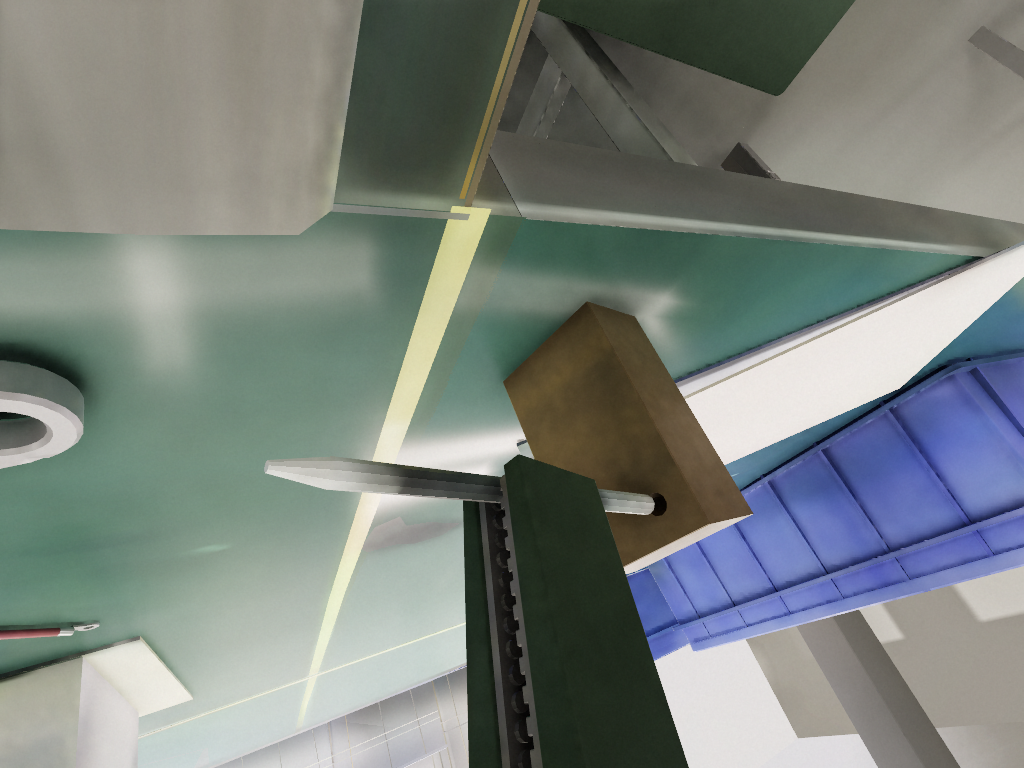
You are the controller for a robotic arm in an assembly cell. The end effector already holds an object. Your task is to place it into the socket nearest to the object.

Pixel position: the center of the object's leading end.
[648, 504]

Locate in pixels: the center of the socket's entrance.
[656, 504]

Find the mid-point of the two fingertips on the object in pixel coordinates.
[531, 502]

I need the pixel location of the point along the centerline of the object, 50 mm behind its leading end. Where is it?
[517, 491]

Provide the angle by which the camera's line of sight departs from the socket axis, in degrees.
31 degrees

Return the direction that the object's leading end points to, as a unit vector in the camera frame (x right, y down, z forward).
[0.74, 0.21, 0.64]

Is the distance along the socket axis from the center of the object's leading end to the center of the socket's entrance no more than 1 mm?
yes

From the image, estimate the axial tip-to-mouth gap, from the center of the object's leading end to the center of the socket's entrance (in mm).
0.7 mm

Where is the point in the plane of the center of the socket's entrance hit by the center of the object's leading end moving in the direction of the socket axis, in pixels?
[649, 504]

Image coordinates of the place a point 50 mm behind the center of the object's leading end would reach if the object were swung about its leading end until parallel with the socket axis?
[523, 523]

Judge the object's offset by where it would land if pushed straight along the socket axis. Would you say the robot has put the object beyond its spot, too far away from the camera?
Yes

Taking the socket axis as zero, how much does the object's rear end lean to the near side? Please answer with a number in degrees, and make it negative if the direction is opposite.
-1

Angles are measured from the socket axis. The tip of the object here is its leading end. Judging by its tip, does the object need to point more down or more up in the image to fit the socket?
up

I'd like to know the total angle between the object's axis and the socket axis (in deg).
8 degrees
